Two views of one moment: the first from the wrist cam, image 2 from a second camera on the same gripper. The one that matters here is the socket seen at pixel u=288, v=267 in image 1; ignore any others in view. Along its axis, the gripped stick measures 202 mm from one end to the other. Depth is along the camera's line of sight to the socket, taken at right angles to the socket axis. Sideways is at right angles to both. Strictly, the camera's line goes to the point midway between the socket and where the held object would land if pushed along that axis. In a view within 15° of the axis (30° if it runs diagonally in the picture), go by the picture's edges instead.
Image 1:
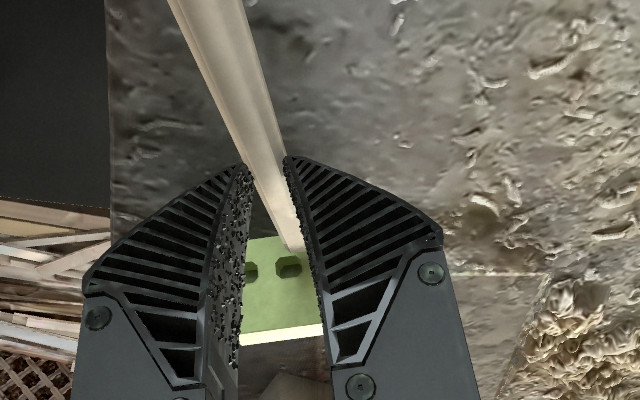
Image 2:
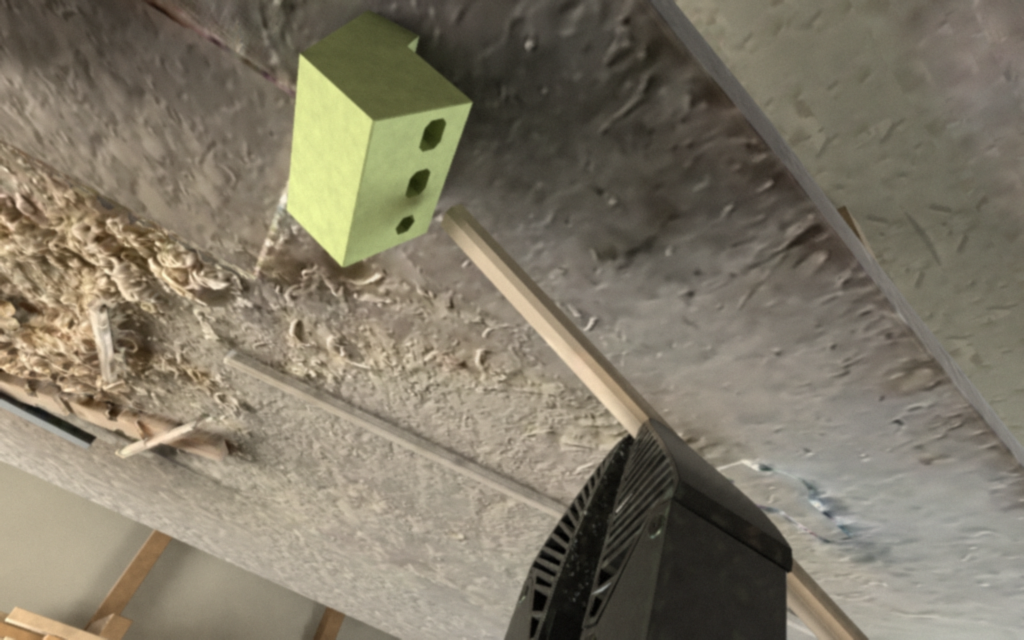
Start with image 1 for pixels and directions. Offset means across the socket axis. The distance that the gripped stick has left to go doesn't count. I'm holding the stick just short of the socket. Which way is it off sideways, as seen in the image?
Right.
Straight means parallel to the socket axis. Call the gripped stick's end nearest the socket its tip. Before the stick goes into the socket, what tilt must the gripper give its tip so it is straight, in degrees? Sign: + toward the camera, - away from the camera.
+5°
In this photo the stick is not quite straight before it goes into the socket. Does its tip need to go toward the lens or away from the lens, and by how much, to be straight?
Toward the lens, 5°
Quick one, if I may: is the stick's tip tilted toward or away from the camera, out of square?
Away
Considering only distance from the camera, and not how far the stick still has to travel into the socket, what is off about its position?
It is too far from the camera
